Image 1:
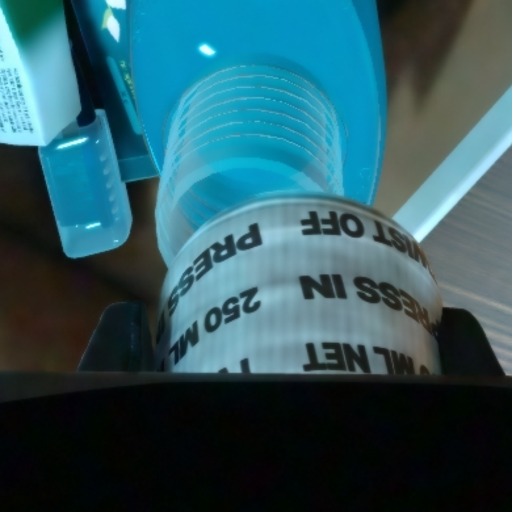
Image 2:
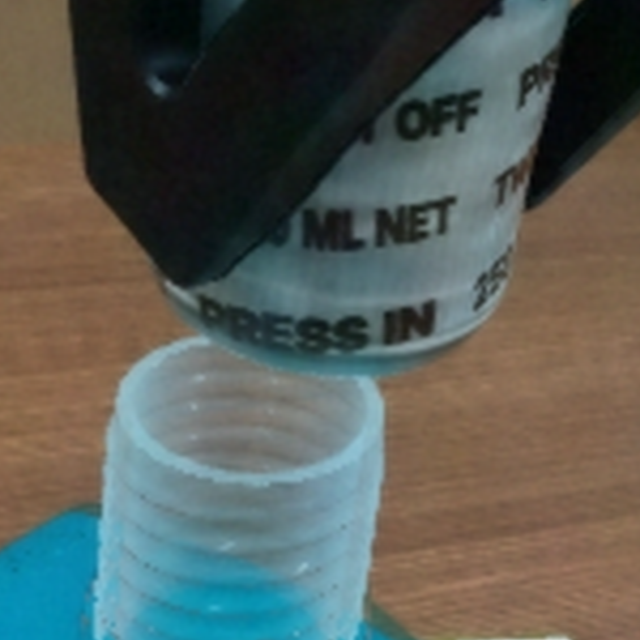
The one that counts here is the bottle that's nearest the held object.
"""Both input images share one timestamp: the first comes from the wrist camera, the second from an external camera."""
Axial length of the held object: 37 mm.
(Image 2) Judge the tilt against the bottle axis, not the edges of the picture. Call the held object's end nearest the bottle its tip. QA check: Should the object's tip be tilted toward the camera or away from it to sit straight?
The tip should be tilted 3° toward the camera.
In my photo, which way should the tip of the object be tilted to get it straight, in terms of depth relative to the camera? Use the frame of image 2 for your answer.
Toward the camera
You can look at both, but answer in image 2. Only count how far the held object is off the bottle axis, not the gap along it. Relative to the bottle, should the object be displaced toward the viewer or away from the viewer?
Toward the viewer
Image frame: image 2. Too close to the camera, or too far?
Too far.
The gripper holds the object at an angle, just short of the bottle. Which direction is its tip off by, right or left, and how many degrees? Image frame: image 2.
Left, 4 degrees
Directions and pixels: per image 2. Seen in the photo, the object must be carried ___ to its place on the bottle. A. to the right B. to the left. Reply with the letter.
B
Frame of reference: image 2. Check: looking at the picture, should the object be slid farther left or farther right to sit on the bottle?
Farther left
